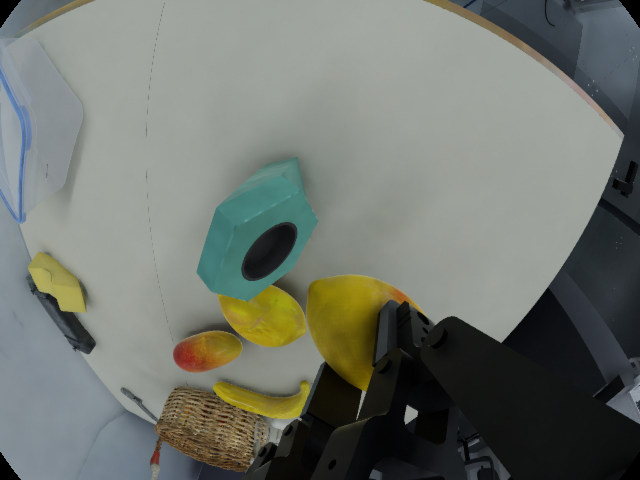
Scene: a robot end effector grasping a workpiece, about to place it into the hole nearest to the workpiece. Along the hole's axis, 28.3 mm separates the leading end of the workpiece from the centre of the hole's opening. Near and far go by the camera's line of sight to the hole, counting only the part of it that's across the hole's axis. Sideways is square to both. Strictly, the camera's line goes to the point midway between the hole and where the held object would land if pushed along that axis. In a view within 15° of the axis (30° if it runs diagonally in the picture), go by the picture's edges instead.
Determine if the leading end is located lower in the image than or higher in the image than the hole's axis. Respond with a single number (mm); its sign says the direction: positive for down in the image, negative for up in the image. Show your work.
Leading end at (310, 283), hole at (270, 252)
Gap along the axis ≈ 28.3 mm
Pushed straight in, it lands at (273, 249)
Its miss has a component of 4.2 px up in the image
Scale that way ≈ 1.86 px/mm
Offset = 4.2 / 1.86 = 2.3 mm
Answer: -2.3

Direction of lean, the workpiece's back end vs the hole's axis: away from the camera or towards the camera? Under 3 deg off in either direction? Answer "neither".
Away

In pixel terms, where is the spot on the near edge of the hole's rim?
(257, 240)

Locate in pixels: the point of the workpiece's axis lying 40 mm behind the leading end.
(372, 335)

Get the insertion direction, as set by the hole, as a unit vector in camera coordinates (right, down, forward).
[-0.72, -0.58, 0.38]
